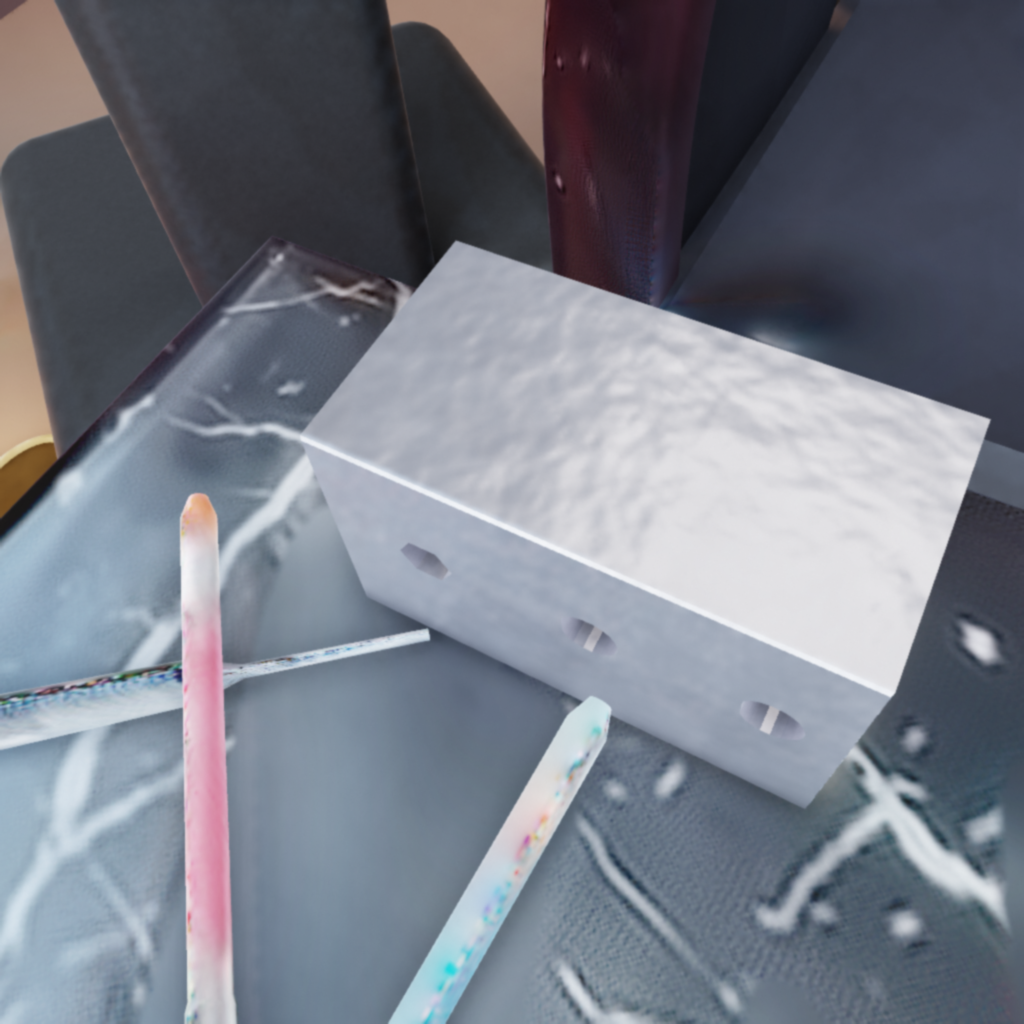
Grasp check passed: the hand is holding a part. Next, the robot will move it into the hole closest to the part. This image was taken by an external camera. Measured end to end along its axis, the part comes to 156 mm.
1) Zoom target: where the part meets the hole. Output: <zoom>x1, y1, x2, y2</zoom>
<zoom>520, 560, 790, 830</zoom>
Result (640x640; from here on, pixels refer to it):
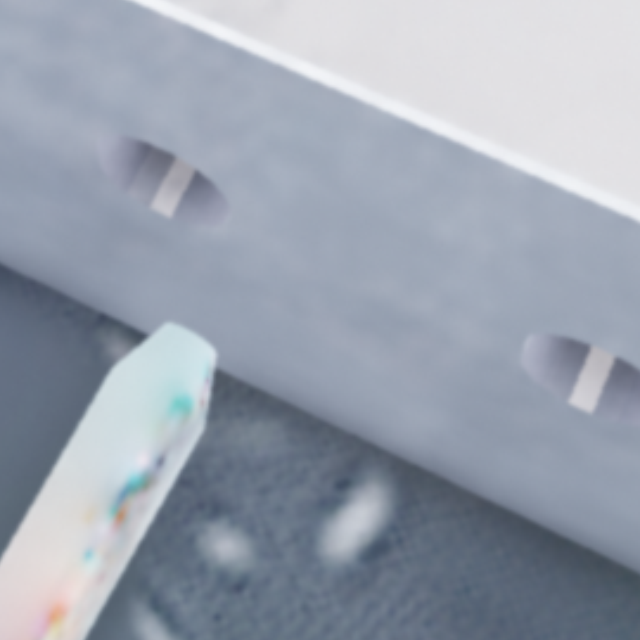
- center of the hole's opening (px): (159, 181)
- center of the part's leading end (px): (190, 339)
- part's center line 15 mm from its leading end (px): (78, 534)
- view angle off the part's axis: 76°
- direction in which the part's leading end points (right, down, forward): [0.52, -0.77, 0.36]
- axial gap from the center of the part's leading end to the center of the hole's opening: 9.8 mm
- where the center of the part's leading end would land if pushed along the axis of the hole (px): (251, 220)
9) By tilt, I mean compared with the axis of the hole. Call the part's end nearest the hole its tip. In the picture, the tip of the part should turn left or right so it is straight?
left
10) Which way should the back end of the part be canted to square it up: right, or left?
It should be canted right.
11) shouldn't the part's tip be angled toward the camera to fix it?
no
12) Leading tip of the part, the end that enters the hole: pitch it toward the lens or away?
Away
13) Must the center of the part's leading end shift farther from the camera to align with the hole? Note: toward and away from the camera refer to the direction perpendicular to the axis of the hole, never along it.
yes
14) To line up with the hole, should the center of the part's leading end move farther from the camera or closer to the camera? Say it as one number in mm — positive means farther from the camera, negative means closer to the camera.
+1.6
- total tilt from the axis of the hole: 5°
